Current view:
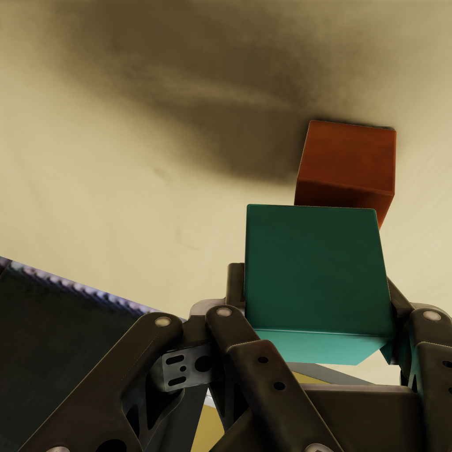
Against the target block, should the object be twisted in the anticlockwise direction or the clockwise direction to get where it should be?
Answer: anticlockwise
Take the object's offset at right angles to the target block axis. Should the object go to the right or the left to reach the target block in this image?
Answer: The right
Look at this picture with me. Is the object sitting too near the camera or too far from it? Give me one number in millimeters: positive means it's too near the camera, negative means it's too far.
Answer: -4.0 mm
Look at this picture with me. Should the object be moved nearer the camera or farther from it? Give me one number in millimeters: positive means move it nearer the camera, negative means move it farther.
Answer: +4.0 mm
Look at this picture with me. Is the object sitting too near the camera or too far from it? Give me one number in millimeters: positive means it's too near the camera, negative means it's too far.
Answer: -4.0 mm
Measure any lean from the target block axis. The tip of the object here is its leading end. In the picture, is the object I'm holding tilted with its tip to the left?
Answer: Yes
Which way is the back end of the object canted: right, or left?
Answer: It's canted right.
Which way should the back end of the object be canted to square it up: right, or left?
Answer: It should be canted left.
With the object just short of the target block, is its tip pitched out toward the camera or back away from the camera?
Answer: Out toward the camera
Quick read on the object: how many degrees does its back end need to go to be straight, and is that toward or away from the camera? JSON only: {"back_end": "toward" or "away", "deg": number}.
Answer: {"back_end": "toward", "deg": 6}
